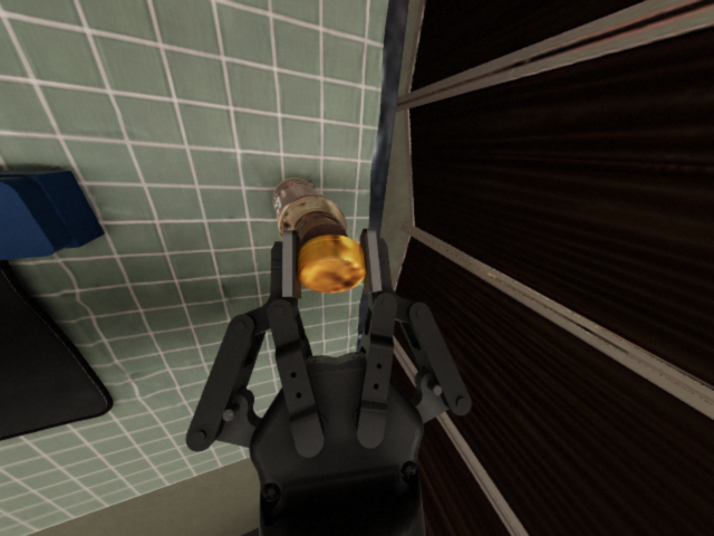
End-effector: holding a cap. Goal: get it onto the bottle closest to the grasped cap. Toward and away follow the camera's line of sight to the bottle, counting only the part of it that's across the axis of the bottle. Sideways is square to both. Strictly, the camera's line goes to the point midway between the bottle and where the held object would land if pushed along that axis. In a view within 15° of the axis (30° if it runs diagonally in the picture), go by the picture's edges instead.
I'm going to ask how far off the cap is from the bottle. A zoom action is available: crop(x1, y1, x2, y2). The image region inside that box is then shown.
crop(260, 190, 380, 310)
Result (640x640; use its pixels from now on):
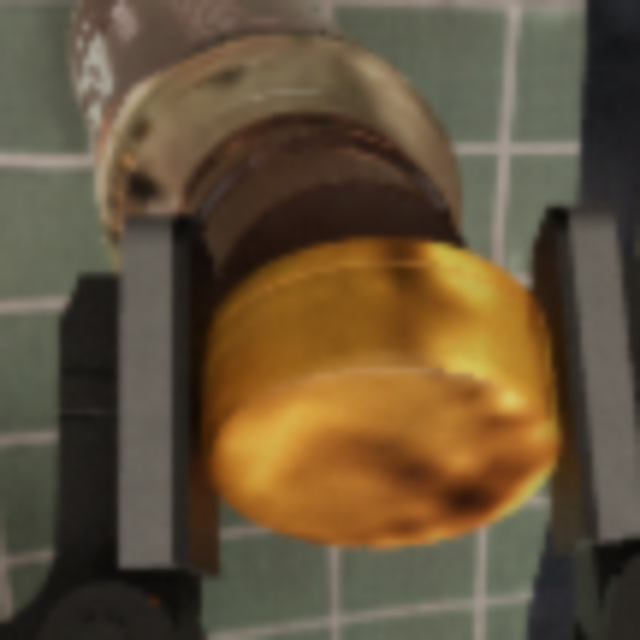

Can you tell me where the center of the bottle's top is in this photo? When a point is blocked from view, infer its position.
(350, 313)

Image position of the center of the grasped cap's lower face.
(379, 351)

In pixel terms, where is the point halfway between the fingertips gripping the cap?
(377, 283)

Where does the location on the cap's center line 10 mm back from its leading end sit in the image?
(383, 422)

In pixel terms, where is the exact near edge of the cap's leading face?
(291, 252)

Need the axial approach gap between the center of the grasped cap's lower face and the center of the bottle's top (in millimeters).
12.7 mm

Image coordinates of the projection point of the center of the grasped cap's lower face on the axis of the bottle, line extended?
(374, 354)

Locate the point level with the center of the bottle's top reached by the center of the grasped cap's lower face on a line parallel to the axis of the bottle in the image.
(355, 311)

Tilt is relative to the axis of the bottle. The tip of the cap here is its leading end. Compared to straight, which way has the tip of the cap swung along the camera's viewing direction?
Toward the camera

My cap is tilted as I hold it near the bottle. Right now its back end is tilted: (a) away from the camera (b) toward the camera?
a

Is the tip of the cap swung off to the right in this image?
Yes.

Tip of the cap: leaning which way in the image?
Right
